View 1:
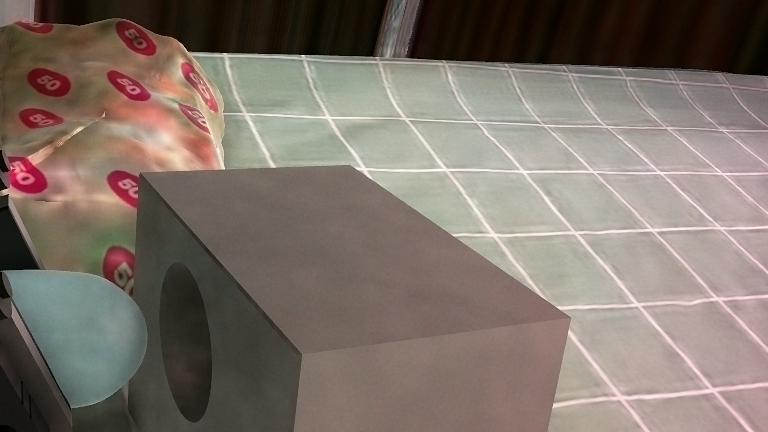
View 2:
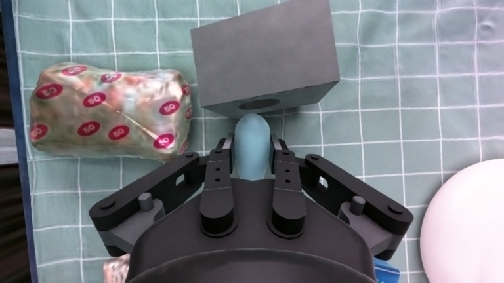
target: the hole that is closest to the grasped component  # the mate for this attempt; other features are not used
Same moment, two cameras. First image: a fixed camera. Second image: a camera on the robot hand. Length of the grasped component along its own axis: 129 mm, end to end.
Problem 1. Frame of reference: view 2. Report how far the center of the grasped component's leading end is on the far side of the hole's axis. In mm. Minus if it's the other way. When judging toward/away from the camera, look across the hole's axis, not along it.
2.5
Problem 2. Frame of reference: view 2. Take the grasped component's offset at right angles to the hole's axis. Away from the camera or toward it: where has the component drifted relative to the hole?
Away from it
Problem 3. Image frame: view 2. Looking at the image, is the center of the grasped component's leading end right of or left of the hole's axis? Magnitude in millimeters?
left, 7.0 mm
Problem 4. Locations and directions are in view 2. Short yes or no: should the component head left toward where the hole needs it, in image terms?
No
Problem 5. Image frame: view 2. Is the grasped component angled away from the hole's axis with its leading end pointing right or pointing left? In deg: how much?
right, 8°
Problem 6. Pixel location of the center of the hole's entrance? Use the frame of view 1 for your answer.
x=183, y=342
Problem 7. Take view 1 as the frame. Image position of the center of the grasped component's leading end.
x=146, y=336
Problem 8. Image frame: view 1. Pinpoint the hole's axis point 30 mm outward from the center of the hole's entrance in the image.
x=46, y=358
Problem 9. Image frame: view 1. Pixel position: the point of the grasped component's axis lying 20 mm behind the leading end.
x=55, y=339
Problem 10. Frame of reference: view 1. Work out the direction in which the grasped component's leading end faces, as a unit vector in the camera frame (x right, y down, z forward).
[0.93, 0.02, 0.38]
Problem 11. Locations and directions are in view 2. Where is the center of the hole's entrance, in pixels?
x=259, y=104
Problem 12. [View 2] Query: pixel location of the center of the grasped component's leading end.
x=252, y=113
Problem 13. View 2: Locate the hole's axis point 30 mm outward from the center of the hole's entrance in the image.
x=264, y=138
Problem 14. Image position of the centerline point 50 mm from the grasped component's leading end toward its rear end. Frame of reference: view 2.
x=252, y=170
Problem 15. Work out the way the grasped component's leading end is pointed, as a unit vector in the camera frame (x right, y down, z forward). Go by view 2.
[0.01, -1.00, 0.00]
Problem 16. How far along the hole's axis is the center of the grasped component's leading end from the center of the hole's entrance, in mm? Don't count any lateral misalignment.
6.3 mm
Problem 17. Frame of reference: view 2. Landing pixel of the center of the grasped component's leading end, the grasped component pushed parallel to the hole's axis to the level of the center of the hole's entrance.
x=251, y=106
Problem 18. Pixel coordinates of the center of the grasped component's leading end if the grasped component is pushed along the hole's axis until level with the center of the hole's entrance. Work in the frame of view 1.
x=173, y=333
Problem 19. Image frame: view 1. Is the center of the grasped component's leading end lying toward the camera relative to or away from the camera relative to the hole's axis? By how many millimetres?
away, 7.1 mm
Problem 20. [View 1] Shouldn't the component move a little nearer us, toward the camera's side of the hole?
Yes
